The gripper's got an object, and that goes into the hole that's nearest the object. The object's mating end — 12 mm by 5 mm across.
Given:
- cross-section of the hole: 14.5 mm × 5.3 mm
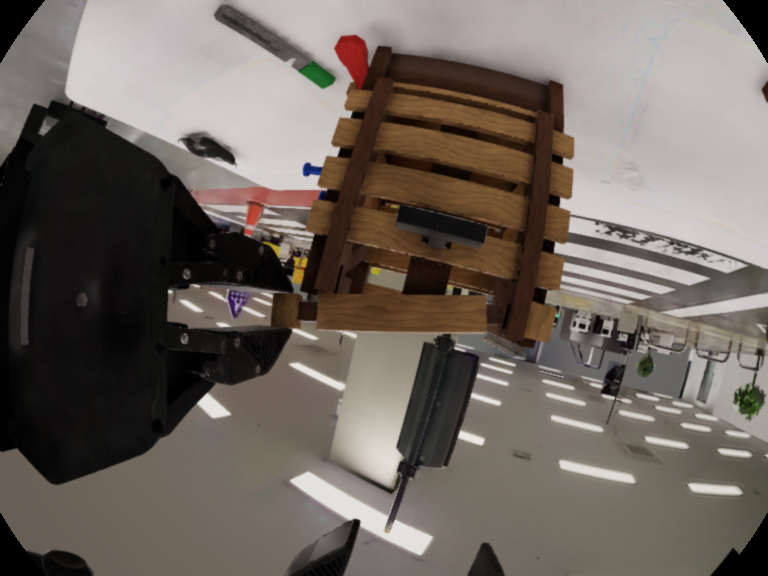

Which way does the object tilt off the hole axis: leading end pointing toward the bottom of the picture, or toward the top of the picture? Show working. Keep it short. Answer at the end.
Leading end at (501, 314)
50 mm back along its center line: (419, 314)
If it were straight, that would be at (421, 295)
The difference has a component of 19.2 px toward the bottom of the picture
At about 1.69 px/mm, that's 19.2 / 1.69 = 11.4 mm
Its tail end leans asin(11.4 / 50) = 13° that way, so its leading end points toward the top of the picture
Answer: Up
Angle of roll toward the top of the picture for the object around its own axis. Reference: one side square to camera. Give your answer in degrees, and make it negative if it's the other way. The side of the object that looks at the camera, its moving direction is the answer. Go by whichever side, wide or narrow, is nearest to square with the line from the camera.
8
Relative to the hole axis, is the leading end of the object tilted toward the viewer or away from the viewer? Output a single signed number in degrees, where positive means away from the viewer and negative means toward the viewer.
1
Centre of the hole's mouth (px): (506, 316)
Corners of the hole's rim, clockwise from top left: (507, 304), (510, 304), (504, 328), (502, 327)
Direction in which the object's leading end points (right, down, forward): [0.99, 0.01, -0.11]
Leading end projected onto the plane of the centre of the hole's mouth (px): (506, 315)
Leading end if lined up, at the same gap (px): (501, 315)
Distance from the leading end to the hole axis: 0.4 mm
